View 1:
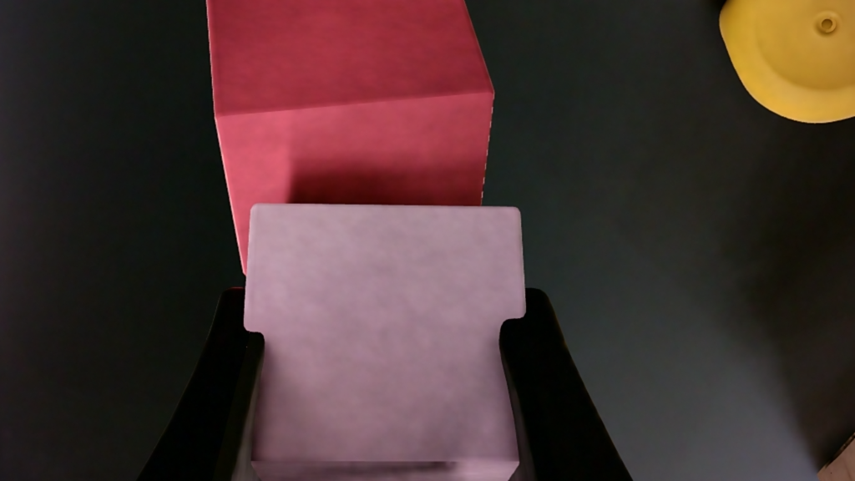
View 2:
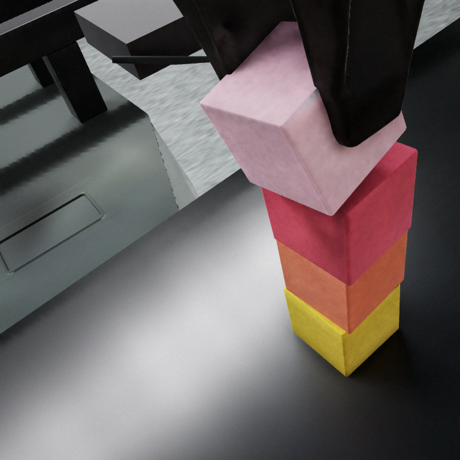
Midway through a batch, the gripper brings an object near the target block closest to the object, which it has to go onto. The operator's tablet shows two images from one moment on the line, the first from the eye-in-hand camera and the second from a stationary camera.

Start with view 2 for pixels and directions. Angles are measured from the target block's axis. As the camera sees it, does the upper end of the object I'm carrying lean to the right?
No
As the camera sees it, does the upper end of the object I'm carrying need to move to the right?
Yes
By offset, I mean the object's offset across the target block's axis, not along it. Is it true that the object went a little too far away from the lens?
No
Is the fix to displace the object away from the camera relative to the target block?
Yes
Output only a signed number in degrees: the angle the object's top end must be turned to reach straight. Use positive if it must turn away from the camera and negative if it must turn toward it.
4
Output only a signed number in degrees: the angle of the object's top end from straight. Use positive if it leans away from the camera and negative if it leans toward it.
-4
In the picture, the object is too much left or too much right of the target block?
Too much left
